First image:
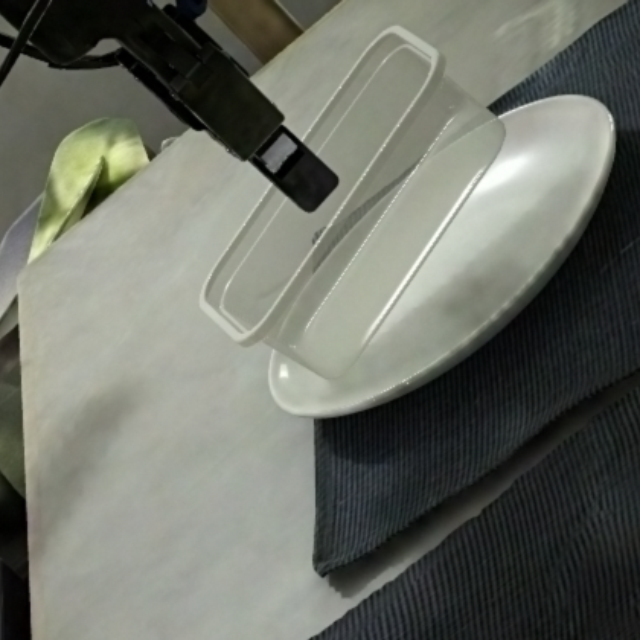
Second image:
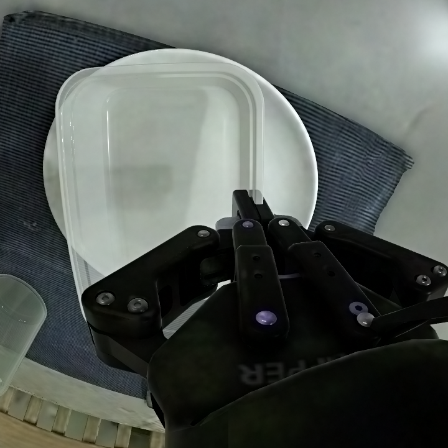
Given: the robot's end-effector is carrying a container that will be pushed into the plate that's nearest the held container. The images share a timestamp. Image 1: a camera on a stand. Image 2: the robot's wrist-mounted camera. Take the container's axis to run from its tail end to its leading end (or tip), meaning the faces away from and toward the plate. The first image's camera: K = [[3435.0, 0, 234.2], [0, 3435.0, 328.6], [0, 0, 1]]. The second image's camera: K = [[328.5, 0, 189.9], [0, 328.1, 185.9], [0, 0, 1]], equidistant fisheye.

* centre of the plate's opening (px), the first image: x=438, y=250
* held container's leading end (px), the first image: x=403, y=240
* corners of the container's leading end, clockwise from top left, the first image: x=461, y=101, x=519, y=129, x=343, y=385, x=294, y=344
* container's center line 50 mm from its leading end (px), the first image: x=316, y=179
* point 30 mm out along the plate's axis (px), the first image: x=396, y=204
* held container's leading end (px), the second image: x=173, y=198
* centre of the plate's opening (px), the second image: x=174, y=199
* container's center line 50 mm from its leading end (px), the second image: x=160, y=227
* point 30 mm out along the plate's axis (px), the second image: x=167, y=222
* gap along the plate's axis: 14.7 mm
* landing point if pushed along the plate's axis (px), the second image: x=176, y=188
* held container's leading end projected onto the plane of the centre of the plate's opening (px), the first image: x=424, y=262

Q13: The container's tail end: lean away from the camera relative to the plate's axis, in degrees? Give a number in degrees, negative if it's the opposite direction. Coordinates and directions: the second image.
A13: -11

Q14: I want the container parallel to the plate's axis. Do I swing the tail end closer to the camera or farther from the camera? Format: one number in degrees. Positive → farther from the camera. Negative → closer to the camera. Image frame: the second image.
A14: 11

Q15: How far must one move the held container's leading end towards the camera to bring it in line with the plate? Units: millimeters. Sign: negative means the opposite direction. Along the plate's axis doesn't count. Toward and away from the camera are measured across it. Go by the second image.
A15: -8.2

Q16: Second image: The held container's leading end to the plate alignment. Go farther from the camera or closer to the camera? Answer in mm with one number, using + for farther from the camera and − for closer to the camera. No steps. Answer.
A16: 8.2
